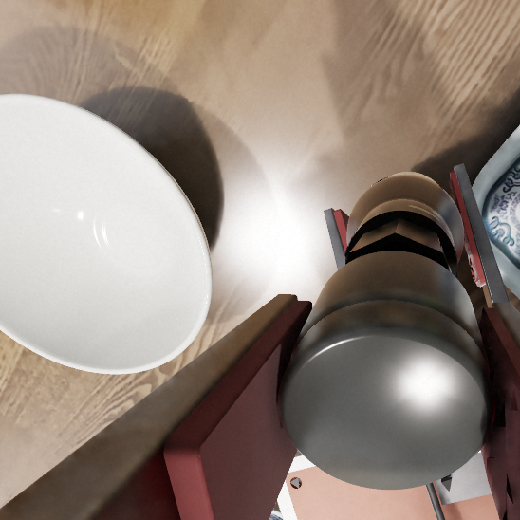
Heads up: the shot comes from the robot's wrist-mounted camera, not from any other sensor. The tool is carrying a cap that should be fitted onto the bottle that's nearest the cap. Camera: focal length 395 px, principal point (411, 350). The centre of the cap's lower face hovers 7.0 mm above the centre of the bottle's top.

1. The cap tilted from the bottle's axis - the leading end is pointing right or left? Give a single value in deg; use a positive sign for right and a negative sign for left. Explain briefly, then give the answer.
Leading end at (394, 329)
20 mm back along its center line: (389, 392)
If it were straight, that would be at (388, 379)
The difference has a component of 2.7 px right
At about 6.65 px/mm, that's 2.7 / 6.65 = 0.4 mm
Its rear end leans asin(0.4 / 20) = 1° that way, so its leading end points left
So: -1
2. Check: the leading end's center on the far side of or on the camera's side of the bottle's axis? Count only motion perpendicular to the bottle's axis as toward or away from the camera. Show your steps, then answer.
Leading end at (394, 329), bottle at (397, 297)
Gap along the axis ≈ 7.0 mm
Pushed straight on, it lands at (396, 316)
Its miss has a component of 19.7 px away from the camera
Scale that way ≈ 4.55 px/mm
Offset = 19.7 / 4.55 = 4.3 mm
So: far side
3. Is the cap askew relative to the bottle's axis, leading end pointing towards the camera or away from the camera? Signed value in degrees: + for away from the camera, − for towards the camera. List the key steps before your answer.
If it were straight, the cap would be seen about 22° from end-on
It's seen about 29° from end-on
Its rear end leans 29 - 22 = 7° away from the camera, so its leading end points towards the camera
So: -7
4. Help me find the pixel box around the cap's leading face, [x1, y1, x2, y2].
[314, 250, 474, 392]
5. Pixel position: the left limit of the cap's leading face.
(314, 319)
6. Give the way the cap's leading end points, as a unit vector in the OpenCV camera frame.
[0.00, -0.52, 0.85]
